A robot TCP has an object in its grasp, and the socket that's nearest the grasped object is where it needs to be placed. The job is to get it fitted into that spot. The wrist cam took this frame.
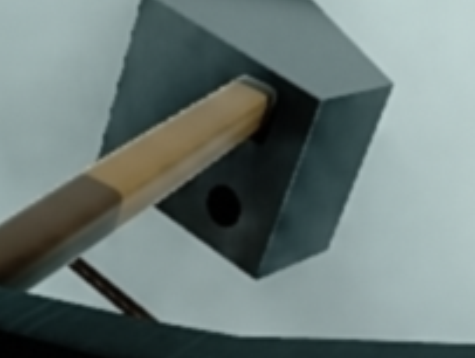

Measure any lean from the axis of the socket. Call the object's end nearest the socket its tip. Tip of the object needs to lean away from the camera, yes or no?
No

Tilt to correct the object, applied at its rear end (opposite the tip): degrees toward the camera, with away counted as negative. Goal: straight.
-12.9°

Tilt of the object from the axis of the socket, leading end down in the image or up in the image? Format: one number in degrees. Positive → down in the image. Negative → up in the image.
-9.9

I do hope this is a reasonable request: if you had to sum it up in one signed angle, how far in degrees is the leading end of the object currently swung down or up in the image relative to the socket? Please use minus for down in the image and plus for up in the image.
+9.9°

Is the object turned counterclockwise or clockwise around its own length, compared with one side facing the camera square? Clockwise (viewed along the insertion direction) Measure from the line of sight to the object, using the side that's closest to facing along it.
Counterclockwise

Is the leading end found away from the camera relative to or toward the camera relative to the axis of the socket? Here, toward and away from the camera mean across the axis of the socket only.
Toward

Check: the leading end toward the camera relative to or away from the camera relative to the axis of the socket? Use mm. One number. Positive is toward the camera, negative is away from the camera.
2.4

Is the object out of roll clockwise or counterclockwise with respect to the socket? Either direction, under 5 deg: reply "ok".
ok
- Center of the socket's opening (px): (253, 117)
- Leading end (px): (255, 98)
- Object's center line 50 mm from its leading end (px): (117, 189)
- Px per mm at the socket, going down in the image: 5.5
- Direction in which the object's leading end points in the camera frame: [0.32, -0.34, 0.89]
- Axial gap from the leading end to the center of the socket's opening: 1.4 mm
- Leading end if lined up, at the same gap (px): (249, 118)
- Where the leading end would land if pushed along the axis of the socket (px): (260, 97)
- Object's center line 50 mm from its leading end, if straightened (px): (39, 142)
